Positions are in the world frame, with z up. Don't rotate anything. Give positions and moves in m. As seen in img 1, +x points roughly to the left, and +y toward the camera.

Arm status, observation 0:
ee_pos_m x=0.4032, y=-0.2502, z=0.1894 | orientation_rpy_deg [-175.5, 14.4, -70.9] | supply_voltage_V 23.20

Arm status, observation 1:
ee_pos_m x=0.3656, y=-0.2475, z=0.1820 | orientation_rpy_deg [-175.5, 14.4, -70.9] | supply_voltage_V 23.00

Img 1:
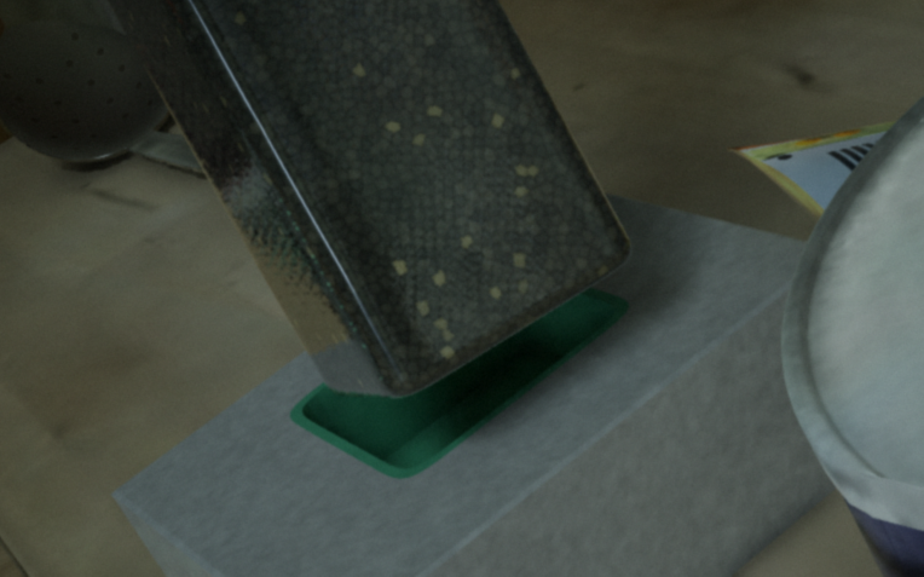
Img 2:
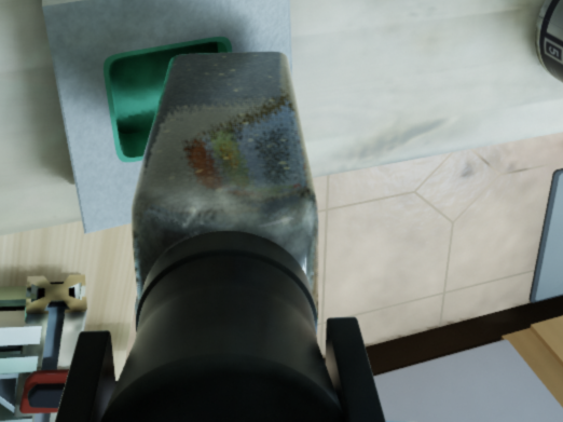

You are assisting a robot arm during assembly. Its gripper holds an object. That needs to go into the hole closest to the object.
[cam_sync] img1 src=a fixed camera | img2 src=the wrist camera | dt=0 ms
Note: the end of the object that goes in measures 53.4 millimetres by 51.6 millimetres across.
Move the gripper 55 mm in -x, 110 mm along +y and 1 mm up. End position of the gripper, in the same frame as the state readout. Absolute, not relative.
x=0.3106, y=-0.1375, z=0.1830
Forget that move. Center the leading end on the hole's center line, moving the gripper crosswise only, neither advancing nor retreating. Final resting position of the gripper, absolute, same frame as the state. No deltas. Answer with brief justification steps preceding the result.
Now at x=0.3656, y=-0.2475, z=0.1820
Move by x=0.0087, y=-0.0221, z=0.0000
x: 0.3656 + 0.0087 = 0.3743
y: -0.2475 - 0.0221 = -0.2696
z: 0.1820 + 0.0000 = 0.1820
So: x=0.3743, y=-0.2696, z=0.1820
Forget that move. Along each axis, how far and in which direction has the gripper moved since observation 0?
x=-0.0376, y=0.0027, z=-0.0074
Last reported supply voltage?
23.00 V
